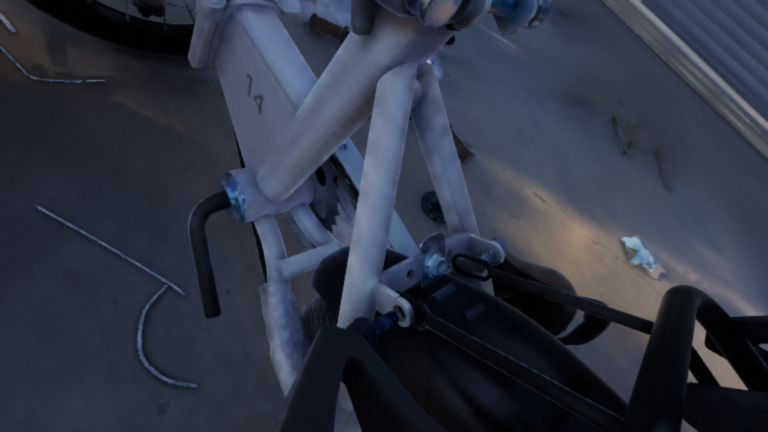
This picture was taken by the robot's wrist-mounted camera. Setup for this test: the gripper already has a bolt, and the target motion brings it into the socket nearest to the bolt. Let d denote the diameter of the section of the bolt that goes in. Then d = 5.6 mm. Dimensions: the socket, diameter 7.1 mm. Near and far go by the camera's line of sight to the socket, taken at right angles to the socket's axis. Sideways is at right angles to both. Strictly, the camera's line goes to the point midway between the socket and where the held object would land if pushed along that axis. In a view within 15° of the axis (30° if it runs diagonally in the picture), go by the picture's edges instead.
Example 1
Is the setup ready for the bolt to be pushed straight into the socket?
Not yet. Tilt the bolt's rear end 3° down in the image and 17° away from the camera, pivoting on its leading end. Then push it straight in.
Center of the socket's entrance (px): (399, 313)
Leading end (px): (393, 317)
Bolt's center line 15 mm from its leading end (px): (369, 330)
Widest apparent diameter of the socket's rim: 18 px
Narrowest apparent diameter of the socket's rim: 10 px
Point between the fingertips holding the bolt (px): (339, 332)
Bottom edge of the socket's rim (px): (404, 321)
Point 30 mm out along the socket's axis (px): (338, 353)
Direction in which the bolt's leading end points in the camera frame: [0.60, -0.07, 0.80]
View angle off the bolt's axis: 41°
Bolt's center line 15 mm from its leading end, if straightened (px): (364, 336)
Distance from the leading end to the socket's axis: 0.2 mm
